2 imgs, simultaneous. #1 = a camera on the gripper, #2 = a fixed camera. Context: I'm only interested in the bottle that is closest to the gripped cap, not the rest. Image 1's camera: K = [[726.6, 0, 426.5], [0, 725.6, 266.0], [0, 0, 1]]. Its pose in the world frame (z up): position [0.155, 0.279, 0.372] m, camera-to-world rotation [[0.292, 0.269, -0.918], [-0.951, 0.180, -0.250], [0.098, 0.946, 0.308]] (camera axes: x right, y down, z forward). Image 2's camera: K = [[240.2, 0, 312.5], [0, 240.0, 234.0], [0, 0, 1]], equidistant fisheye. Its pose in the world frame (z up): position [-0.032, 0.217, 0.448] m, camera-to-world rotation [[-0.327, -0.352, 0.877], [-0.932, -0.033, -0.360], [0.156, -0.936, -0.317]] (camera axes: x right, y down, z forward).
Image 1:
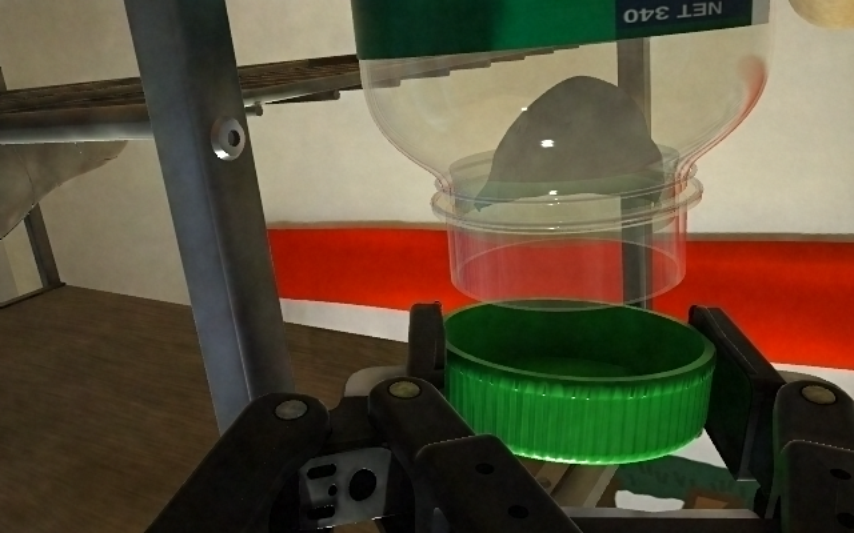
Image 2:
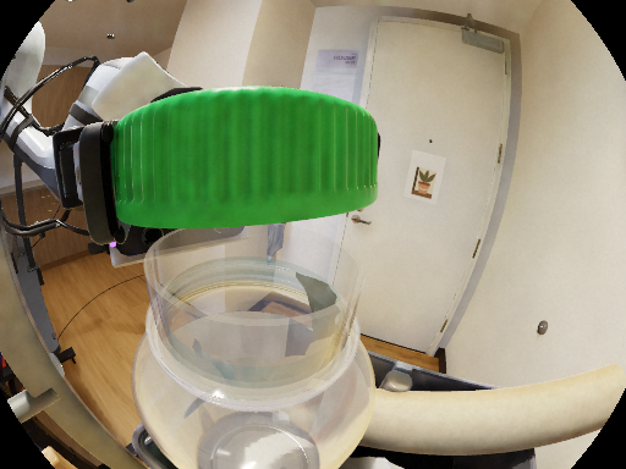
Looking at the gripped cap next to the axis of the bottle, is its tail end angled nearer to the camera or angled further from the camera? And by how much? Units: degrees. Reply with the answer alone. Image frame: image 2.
3° further

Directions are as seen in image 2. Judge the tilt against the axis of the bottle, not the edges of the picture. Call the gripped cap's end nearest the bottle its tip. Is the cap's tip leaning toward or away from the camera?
It's leaning toward the camera.

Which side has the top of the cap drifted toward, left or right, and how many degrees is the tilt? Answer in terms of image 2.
Left, 8°

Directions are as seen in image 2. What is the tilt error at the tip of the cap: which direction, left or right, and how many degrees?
Right, 8°

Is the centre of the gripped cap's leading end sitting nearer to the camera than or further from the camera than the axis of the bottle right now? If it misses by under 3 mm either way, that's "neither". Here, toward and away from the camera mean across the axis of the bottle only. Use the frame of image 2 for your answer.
Further

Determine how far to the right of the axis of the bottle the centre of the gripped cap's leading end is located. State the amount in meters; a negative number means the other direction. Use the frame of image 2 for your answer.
-0.003
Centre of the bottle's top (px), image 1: (564, 269)
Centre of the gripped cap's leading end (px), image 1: (569, 331)
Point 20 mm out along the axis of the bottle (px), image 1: (568, 352)
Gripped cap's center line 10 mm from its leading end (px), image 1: (566, 375)
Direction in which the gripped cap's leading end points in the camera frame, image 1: [0.01, -0.98, -0.21]
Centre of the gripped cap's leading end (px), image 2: (245, 193)
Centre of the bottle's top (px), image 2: (255, 251)
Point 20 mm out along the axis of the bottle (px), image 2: (264, 161)
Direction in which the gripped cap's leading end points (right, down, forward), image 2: [-0.01, 0.95, 0.30]
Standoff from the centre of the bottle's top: 0.012 m
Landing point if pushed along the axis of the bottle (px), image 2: (242, 240)
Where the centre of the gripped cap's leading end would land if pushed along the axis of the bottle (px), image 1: (567, 280)
